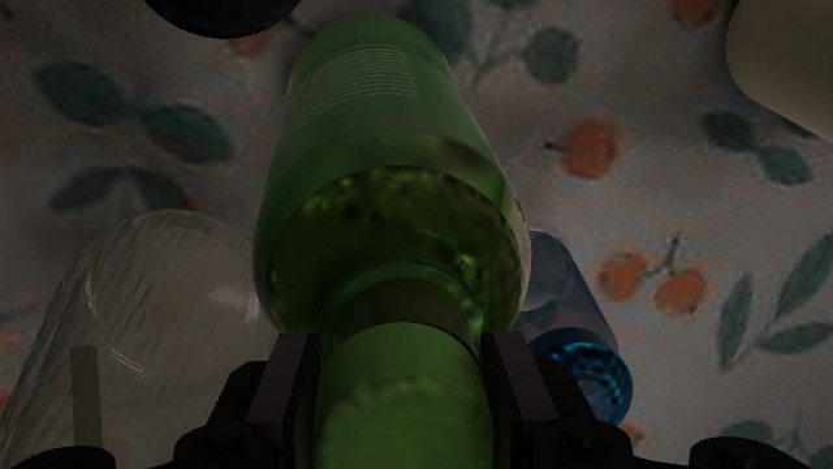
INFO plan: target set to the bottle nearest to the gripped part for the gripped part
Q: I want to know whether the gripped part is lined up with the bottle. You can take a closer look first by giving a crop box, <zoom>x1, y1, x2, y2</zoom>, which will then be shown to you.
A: <zoom>290, 129, 630, 469</zoom>
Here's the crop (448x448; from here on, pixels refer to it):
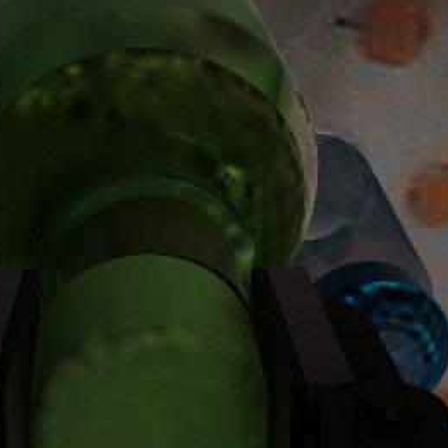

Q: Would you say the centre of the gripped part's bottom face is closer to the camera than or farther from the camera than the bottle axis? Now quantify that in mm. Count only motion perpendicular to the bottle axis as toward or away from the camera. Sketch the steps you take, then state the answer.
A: Leading end at (145, 354), bottle at (155, 339)
Gap along the axis ≈ 2.7 mm
Pushed straight on, it lands at (143, 343)
Its miss has a component of 1.8 px farther from the camera
Scale that way ≈ 6.36 px/mm
Offset = 1.8 / 6.36 = 0.3 mm
Answer: 0.3 mm farther

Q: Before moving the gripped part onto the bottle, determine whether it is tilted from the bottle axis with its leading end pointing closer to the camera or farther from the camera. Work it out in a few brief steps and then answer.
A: If it were straight, the gripped part would be seen about 34° from end-on
It's seen about 30° from end-on
Its tail end leans 34 - 30 = 4° closer to the camera, so its leading end points farther from the camera
Answer: farther

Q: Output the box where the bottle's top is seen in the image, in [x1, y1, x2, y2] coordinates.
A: [57, 253, 252, 420]

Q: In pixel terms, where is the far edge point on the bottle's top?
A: (164, 420)

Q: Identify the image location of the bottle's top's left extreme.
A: (57, 351)

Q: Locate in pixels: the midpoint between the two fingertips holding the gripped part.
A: (147, 356)

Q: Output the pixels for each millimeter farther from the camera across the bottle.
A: 6.4

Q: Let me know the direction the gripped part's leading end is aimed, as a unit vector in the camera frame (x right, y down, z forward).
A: [-0.06, -0.34, 0.94]

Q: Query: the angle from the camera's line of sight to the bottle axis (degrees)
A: 33

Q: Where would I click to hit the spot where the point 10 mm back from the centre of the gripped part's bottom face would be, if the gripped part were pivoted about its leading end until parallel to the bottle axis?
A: (149, 399)

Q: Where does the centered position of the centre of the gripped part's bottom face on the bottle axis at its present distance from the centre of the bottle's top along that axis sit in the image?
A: (157, 351)
